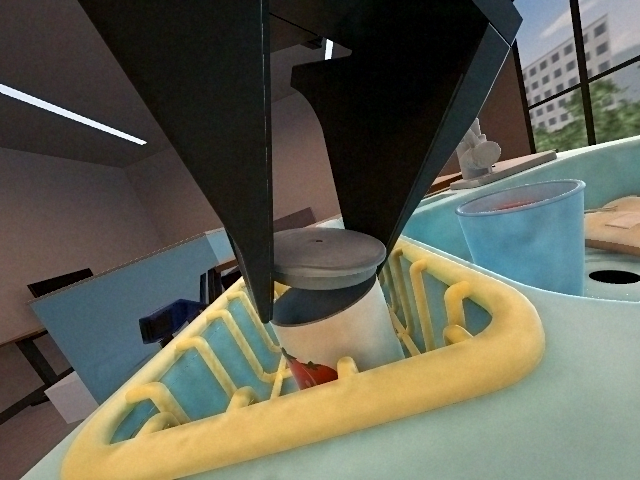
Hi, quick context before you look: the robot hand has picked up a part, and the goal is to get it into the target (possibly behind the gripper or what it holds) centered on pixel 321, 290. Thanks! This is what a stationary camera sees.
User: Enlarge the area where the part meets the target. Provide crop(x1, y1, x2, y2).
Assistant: crop(230, 150, 480, 400)
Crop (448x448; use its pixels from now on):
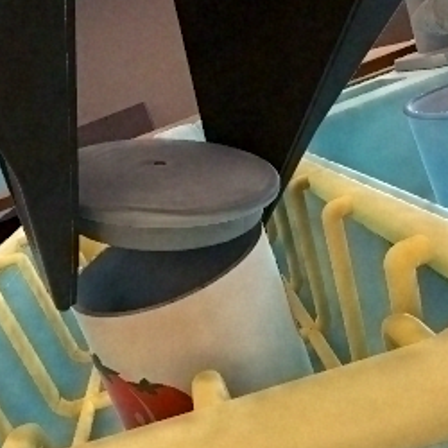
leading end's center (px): (160, 198)
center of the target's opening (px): (163, 251)
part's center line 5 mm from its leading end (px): (160, 175)
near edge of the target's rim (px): (180, 299)
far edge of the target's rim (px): (154, 222)
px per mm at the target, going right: 4.5
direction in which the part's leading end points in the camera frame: [-0.01, 0.95, 0.30]
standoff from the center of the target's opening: 12.4 mm
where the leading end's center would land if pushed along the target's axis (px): (180, 250)
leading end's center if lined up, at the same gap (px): (143, 200)
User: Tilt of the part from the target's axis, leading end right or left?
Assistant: left
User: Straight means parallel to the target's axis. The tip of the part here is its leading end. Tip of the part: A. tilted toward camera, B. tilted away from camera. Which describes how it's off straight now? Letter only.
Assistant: B
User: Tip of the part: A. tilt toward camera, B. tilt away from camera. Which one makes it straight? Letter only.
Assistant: A
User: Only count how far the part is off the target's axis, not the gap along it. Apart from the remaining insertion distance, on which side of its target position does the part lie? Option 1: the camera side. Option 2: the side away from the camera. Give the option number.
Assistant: 1
